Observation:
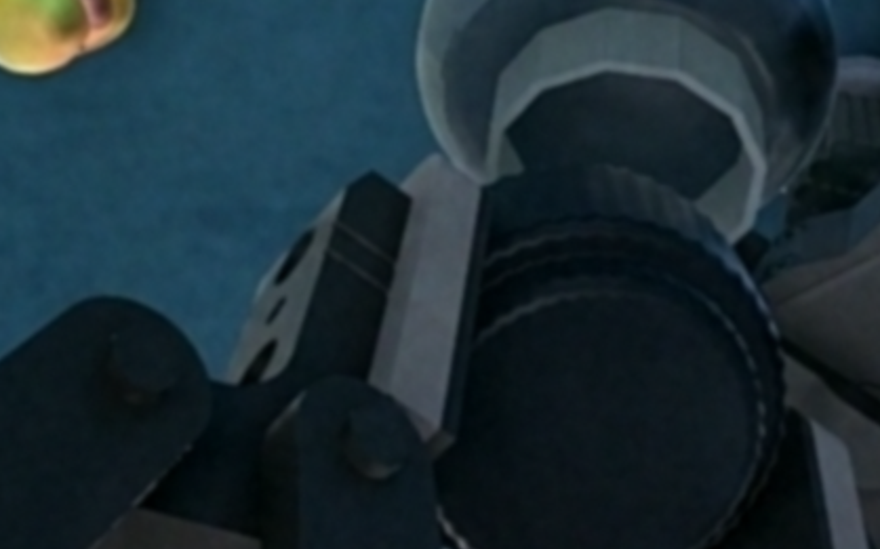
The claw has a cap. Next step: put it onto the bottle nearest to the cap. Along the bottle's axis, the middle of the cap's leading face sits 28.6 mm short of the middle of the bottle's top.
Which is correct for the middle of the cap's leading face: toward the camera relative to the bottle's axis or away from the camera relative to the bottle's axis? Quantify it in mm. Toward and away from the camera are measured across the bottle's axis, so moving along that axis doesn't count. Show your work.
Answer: Leading end at (566, 339), bottle at (621, 177)
Gap along the axis ≈ 28.6 mm
Pushed straight on, it lands at (578, 172)
Its miss has a component of 1.7 px toward the camera
Scale that way ≈ 6.23 px/mm
Offset = 1.7 / 6.23 = 0.3 mm
Answer: 0.3 mm toward
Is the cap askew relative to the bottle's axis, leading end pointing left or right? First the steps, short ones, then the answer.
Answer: Leading end at (566, 339)
20 mm back along its center line: (591, 440)
If it were straight, that would be at (555, 491)
The difference has a component of 33.4 px right
At about 10.37 px/mm, that's 33.4 / 10.37 = 3.2 mm
Its back end leans asin(3.2 / 20) = 9° that way, so its leading end points left
Answer: Left
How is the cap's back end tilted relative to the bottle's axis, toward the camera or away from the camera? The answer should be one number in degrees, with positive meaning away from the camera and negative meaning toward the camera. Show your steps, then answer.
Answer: Leading end at (566, 339)
20 mm back along its center line: (591, 440)
If it were straight, that would be at (555, 491)
The difference has a component of 43.4 px toward the camera
At about 7.17 px/mm, that's 43.4 / 7.17 = 6.1 mm
Its back end leans asin(6.1 / 20) = 18° that way, so its leading end points away from the camera
Answer: -18
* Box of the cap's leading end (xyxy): [376, 160, 753, 510]
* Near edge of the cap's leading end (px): (565, 159)
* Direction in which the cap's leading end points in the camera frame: [-0.08, -0.18, 0.98]
